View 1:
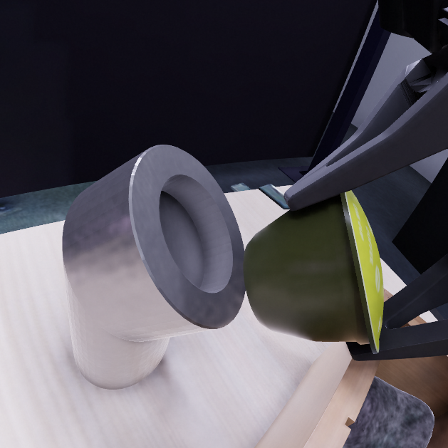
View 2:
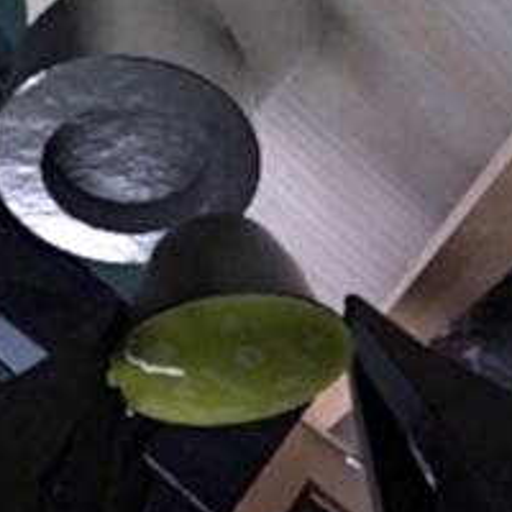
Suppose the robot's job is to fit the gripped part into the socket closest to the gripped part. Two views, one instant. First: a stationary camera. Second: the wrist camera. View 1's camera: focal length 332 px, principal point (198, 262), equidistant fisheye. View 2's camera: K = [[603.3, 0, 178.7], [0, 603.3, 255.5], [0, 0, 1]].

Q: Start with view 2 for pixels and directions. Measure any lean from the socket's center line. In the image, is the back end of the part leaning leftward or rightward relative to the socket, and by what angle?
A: Rightward, 4°
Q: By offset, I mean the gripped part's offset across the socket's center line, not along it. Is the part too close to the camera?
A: No.
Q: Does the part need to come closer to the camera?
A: Yes.
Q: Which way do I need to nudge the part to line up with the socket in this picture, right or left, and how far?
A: Left, 22 mm
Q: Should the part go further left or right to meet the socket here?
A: left
